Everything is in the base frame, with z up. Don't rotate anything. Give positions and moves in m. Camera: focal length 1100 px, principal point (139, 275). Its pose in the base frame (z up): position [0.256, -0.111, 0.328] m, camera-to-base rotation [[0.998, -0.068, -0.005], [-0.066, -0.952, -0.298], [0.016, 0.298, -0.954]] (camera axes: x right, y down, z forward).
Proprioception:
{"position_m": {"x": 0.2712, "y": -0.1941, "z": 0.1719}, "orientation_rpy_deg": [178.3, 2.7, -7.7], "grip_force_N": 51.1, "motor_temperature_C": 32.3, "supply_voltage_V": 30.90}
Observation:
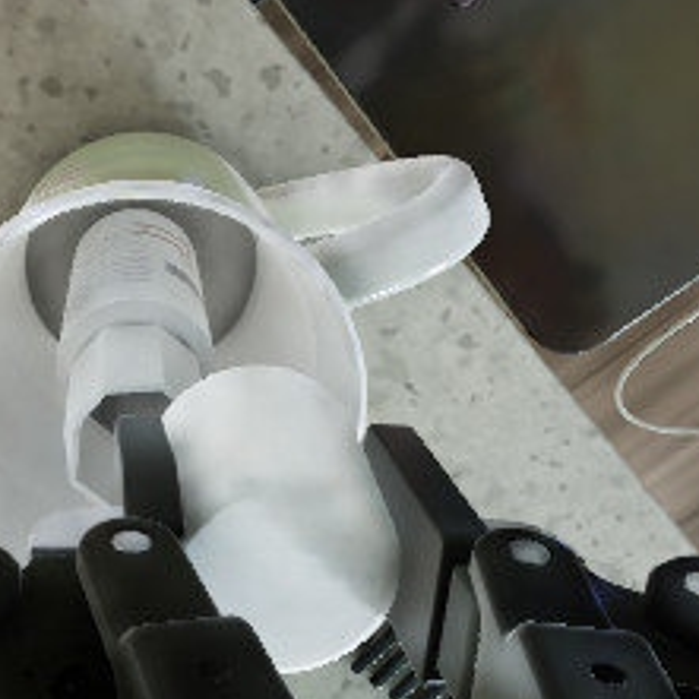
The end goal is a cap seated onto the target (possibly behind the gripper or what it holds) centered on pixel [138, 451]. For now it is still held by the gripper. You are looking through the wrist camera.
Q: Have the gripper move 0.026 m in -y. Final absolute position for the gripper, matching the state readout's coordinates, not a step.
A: {"x": 0.2712, "y": -0.2201, "z": 0.1719}
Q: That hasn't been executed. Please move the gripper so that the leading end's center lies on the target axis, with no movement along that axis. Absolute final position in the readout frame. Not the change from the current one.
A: {"x": 0.2522, "y": -0.2032, "z": 0.1719}
